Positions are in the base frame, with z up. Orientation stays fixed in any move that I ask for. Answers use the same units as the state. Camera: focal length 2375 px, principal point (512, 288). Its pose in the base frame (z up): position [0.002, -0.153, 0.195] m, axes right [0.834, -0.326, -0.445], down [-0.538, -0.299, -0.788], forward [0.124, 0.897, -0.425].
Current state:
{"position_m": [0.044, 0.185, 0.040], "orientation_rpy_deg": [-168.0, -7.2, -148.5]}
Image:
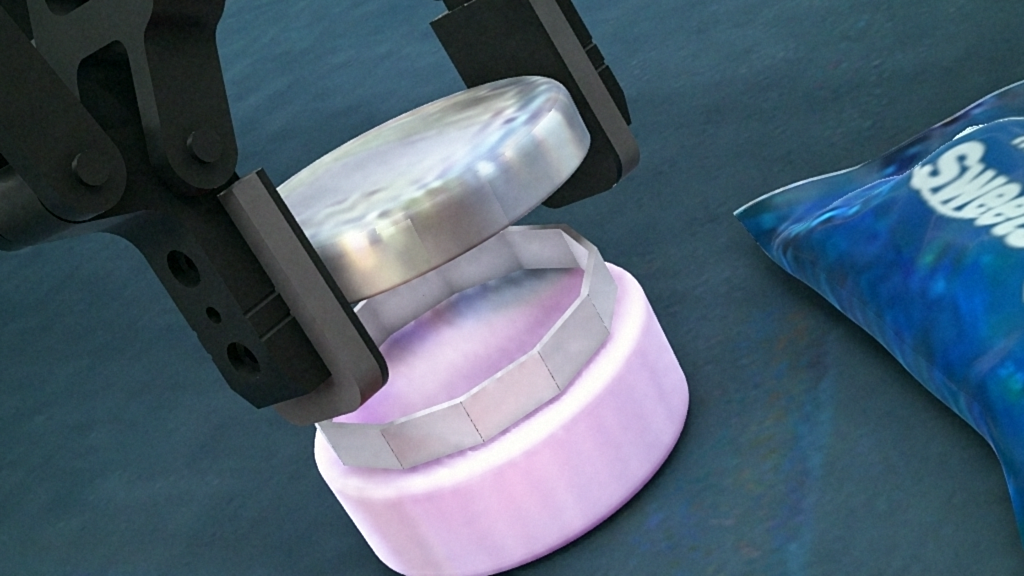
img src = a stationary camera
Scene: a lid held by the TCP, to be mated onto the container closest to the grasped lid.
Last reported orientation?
[-168.0, -7.2, -148.5]
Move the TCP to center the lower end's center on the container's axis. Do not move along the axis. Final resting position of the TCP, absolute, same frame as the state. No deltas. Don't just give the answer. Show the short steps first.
Now at [0.044, 0.185, 0.040]
Move by [-0.004, 0.001, 0.000]
x: 0.044 - 0.004 = 0.040
y: 0.185 + 0.001 = 0.186
z: 0.040 + 0.000 = 0.040
Final answer: [0.040, 0.186, 0.040]
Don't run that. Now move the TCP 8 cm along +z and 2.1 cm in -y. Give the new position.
[0.044, 0.164, 0.120]
